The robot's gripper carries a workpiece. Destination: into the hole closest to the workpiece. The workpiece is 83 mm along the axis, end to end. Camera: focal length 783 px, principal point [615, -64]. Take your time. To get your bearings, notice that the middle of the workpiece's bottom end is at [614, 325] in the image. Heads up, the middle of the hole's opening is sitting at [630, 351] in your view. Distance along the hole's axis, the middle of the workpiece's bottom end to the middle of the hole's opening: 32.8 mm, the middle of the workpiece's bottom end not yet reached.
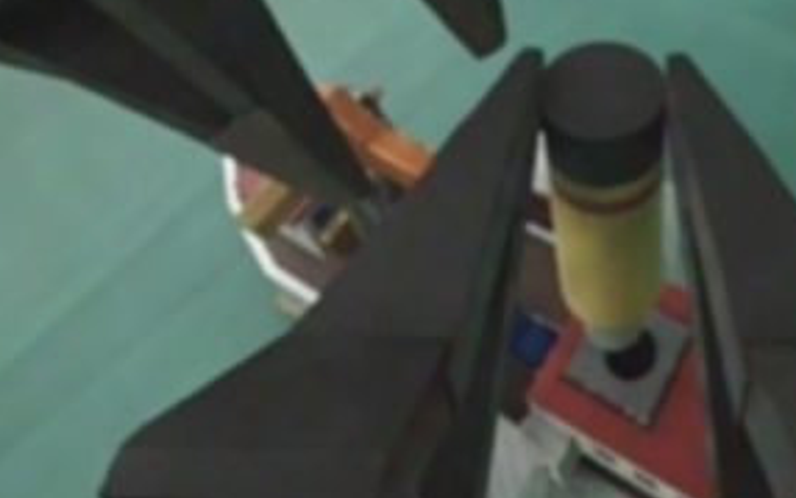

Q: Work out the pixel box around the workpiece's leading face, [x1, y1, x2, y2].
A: [587, 298, 641, 353]
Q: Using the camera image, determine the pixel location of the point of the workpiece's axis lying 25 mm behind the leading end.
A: [611, 268]
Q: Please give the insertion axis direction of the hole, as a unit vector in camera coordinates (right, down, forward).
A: [0.14, 0.75, 0.64]
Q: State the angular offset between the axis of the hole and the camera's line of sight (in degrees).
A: 22.6
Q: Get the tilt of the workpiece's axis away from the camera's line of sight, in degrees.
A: 25.9
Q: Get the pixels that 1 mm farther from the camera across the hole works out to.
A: 3.9
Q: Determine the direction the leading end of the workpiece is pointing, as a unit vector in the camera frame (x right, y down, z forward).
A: [0.03, 0.79, 0.61]
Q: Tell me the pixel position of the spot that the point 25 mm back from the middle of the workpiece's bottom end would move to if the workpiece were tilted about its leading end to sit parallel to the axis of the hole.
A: [597, 274]
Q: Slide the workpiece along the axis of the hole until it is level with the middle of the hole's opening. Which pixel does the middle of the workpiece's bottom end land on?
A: [632, 379]
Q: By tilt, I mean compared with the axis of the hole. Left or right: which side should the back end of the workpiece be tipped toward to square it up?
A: Left
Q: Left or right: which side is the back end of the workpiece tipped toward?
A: Right
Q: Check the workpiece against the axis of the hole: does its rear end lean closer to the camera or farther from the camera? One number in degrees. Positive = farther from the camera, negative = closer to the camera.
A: 0.6
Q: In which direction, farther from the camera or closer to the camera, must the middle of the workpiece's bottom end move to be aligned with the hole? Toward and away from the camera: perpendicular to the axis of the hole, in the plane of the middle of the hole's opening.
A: Farther
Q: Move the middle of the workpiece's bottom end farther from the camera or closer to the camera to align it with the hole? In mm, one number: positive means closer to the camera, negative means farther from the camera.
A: -7
